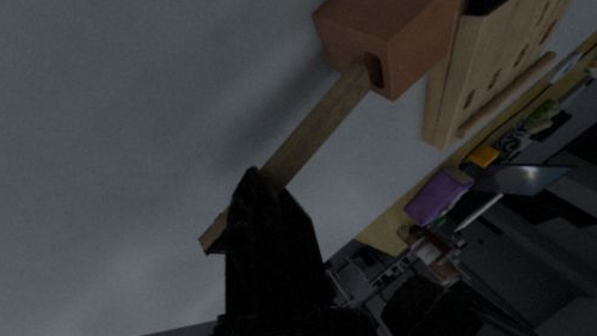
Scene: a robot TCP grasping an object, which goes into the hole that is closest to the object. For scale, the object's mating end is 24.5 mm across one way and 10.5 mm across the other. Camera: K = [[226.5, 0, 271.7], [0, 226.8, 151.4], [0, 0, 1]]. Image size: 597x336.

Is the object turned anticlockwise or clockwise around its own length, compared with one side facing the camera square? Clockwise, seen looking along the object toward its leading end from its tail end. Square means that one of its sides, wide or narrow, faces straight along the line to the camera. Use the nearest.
anticlockwise
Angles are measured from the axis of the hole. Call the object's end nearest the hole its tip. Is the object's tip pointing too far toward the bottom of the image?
No
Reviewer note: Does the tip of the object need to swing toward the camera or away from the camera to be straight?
The tip needs to swing 2° toward the camera.
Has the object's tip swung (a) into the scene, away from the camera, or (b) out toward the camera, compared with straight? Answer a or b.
a
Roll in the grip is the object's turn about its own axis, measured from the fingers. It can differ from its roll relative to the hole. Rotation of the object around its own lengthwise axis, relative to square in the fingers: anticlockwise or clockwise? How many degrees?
12 degrees clockwise
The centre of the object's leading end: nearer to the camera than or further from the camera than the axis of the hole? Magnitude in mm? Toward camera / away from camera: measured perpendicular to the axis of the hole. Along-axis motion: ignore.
10.8 mm further
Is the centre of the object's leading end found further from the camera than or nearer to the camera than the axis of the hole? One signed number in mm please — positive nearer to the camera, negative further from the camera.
-10.8
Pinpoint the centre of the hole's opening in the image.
[374, 71]
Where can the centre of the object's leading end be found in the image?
[363, 75]
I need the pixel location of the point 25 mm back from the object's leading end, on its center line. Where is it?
[335, 106]
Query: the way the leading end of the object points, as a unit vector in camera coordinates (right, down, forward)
[0.66, -0.75, -0.02]
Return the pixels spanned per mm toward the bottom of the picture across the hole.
1.8
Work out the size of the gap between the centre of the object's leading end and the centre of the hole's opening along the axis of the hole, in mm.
1.2
